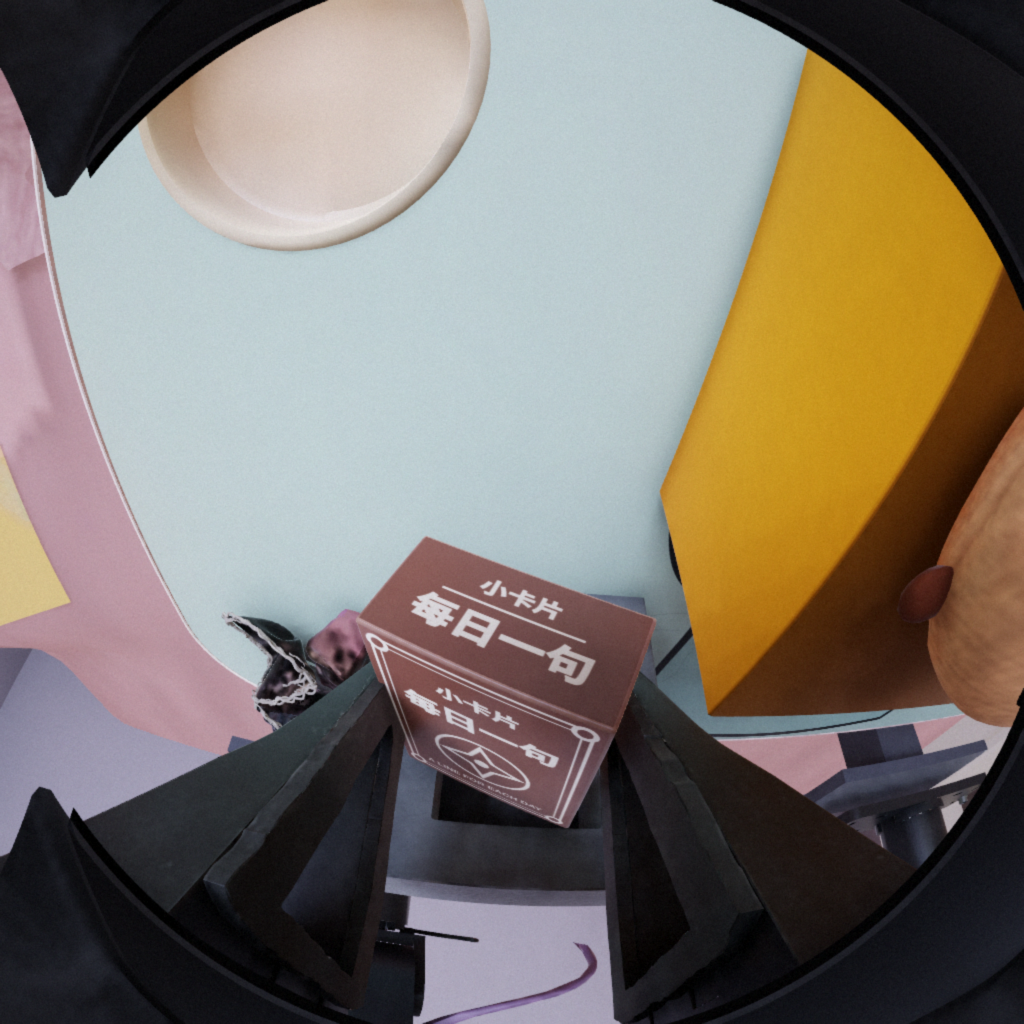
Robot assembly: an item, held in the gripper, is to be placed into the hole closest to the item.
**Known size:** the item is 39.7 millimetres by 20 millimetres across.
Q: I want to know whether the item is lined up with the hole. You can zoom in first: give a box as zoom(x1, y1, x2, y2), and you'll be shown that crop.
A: zoom(280, 570, 610, 900)
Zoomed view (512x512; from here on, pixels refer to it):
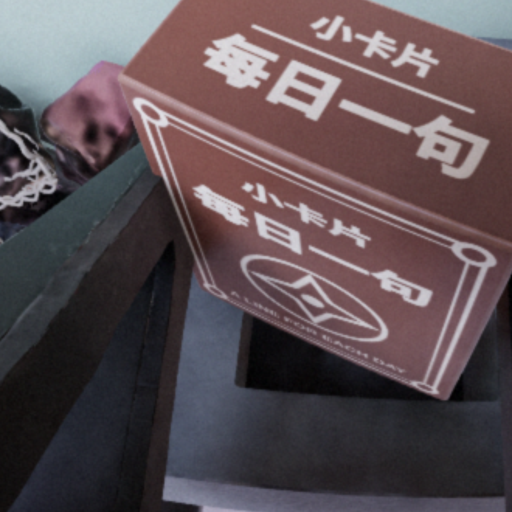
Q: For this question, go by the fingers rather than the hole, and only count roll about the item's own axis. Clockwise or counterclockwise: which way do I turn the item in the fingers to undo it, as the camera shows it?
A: counterclockwise
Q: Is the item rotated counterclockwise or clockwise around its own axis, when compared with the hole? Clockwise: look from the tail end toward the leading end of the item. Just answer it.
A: clockwise
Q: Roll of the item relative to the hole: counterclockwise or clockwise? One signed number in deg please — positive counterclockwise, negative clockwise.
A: -23
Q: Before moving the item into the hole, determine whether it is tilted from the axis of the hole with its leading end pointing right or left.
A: right
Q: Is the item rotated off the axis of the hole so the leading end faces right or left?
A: right
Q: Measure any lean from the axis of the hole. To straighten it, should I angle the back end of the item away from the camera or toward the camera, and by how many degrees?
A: Away from the camera, 2 degrees
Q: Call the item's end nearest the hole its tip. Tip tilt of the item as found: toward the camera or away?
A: As found, the tip is tilted 2° away from the camera.
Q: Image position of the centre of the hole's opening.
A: (370, 333)
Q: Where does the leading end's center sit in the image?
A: (348, 291)
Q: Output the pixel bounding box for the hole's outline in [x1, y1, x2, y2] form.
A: [234, 260, 498, 401]
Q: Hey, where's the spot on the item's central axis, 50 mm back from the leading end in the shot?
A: (351, 108)
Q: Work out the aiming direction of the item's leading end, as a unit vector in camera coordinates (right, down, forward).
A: [-0.02, 0.74, 0.67]
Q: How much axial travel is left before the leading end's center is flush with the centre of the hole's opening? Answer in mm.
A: 19 mm
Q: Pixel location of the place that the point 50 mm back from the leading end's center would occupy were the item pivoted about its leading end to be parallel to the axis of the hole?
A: (387, 104)
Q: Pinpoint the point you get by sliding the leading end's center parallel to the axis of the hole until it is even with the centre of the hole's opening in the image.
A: (339, 331)
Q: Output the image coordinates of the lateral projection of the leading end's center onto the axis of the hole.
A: (383, 293)
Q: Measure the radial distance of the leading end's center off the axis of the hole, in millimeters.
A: 5 mm
